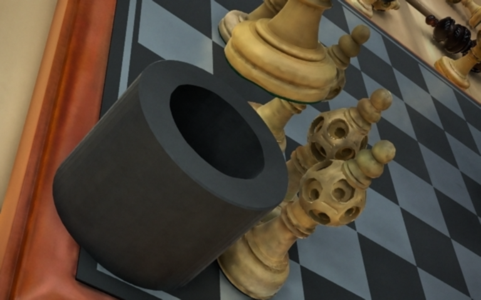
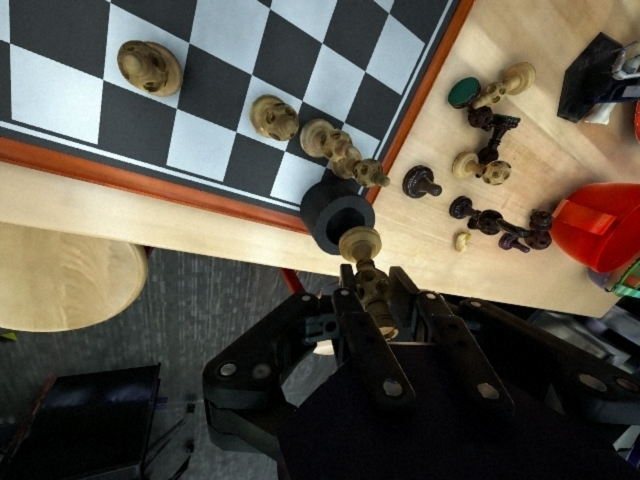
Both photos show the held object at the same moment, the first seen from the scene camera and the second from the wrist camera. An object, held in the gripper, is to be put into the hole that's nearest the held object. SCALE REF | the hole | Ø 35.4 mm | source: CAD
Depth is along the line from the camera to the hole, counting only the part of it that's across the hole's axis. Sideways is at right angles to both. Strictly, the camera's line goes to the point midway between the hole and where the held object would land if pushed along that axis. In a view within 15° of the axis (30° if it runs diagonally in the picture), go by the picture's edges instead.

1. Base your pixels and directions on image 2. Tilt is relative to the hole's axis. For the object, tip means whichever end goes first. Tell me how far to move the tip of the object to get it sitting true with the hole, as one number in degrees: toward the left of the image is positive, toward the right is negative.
19°
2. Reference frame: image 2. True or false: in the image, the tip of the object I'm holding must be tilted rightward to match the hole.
False
